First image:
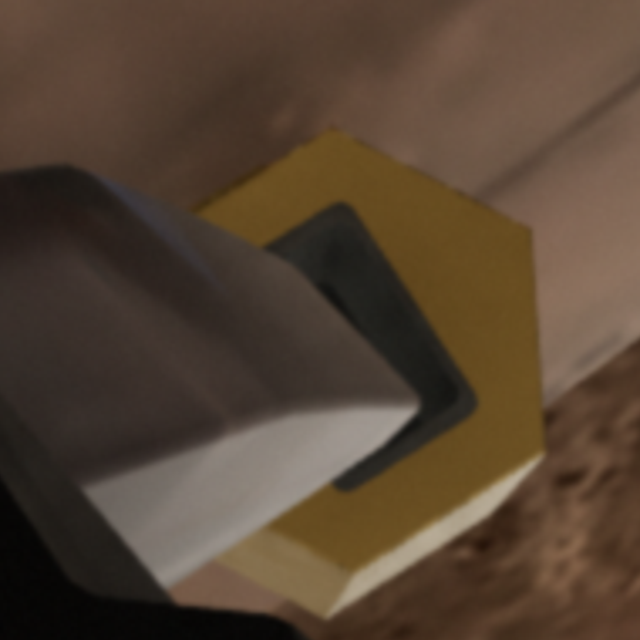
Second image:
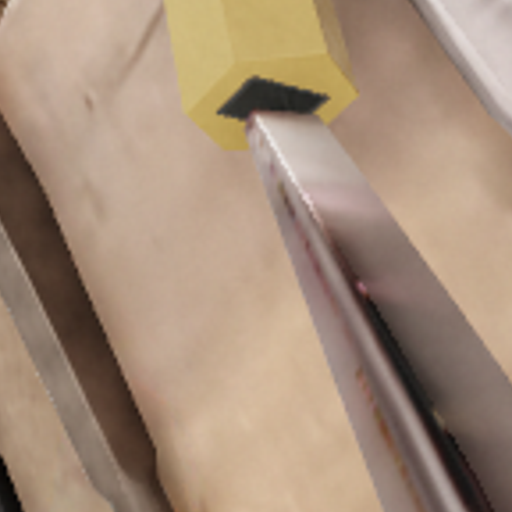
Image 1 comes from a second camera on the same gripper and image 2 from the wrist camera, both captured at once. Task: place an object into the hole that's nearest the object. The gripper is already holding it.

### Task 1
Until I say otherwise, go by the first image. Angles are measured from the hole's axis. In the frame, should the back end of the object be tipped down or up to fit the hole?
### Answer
up
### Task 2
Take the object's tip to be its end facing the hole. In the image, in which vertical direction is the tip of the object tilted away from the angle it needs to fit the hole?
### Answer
Up
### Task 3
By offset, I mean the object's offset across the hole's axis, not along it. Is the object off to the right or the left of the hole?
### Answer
It's off to the left.
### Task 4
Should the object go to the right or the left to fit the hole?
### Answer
It should go to the right.
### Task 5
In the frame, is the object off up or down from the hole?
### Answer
down
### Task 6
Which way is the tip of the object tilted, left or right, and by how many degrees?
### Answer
Right, 13 degrees
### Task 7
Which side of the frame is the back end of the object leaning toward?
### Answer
Left
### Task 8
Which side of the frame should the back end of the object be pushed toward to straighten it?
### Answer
Right
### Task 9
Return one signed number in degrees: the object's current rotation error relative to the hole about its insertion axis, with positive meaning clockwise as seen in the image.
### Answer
-11
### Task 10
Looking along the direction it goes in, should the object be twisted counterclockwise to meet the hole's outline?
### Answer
No.
